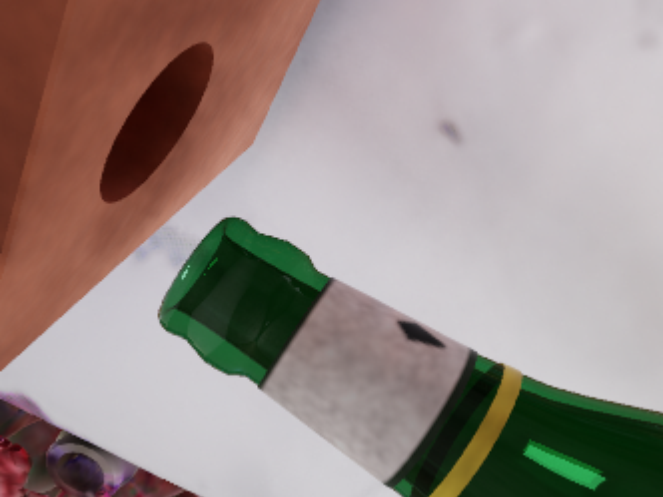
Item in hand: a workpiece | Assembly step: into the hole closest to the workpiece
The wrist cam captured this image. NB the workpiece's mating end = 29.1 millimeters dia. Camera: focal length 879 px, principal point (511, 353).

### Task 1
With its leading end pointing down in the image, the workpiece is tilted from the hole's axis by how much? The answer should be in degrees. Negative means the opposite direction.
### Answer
-0.3
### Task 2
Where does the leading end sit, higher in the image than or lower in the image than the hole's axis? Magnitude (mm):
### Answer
Lower, 19.4 mm
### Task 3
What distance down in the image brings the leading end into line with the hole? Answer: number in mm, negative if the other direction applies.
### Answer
-19.4
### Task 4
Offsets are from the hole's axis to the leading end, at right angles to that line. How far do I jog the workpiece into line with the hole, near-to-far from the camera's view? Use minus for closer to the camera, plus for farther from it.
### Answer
-9.1 mm
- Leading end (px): (194, 267)
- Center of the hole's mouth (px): (159, 124)
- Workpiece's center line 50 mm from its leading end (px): (407, 403)
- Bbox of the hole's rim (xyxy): [99, 42, 213, 203]
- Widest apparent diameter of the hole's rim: 189 px
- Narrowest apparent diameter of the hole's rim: 55 px
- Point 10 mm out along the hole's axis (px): (207, 155)
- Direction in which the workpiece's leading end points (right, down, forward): [-0.82, -0.54, -0.18]
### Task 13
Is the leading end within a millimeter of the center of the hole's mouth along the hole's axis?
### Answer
No
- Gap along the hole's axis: 17.8 mm
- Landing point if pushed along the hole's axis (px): (112, 216)
